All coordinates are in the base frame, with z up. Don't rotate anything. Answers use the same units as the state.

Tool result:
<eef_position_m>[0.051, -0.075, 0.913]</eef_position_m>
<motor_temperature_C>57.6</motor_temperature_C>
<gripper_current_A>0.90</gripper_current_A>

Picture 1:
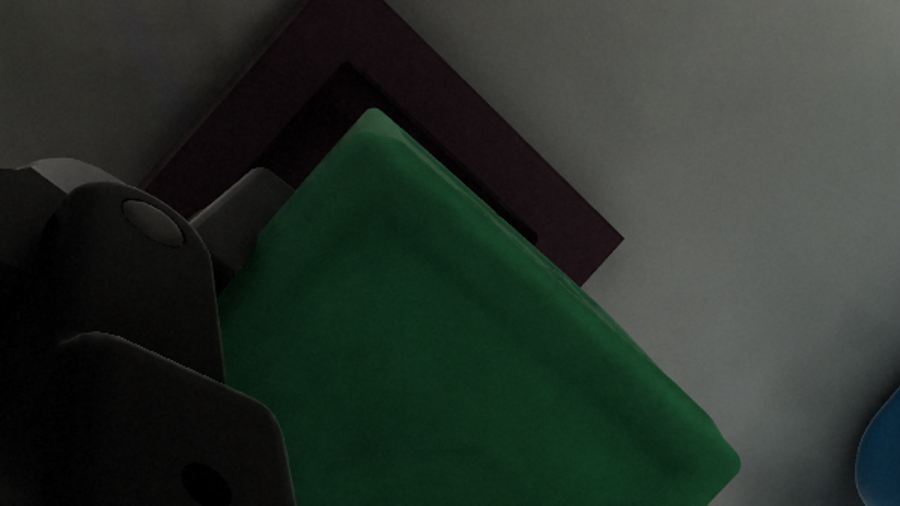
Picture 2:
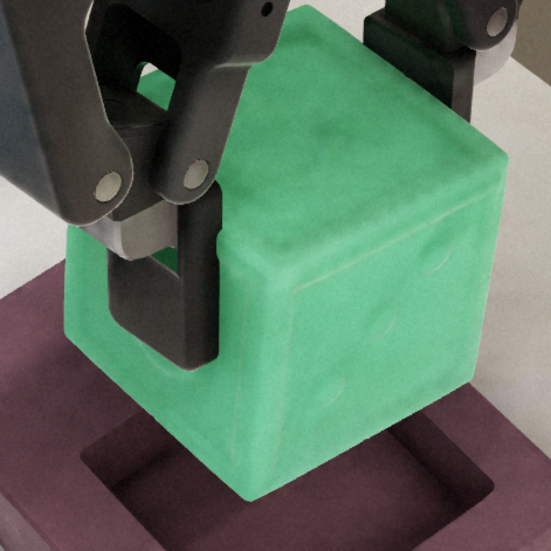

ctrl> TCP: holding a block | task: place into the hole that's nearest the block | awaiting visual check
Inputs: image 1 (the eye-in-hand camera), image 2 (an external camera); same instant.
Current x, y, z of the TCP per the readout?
[0.051, -0.075, 0.913]
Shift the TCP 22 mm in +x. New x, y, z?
[0.073, -0.075, 0.913]
